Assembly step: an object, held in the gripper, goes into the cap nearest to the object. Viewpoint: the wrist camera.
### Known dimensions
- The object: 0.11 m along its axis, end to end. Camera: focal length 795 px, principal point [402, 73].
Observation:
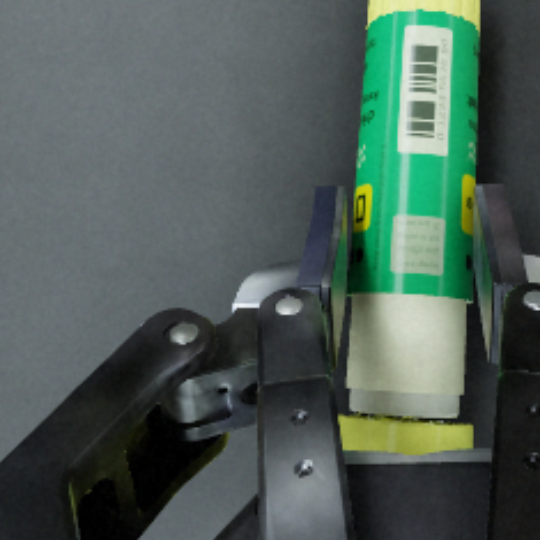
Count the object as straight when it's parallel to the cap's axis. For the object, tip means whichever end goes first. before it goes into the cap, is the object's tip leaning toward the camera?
no

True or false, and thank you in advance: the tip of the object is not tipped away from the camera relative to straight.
False

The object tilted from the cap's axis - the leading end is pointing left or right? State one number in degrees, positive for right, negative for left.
1
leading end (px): [403, 413]
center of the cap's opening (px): [404, 420]
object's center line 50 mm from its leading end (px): [414, 195]
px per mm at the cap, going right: 4.5
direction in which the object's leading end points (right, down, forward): [-0.06, 0.94, -0.34]
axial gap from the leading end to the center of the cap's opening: 0.13 cm
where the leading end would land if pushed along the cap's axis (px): [403, 419]
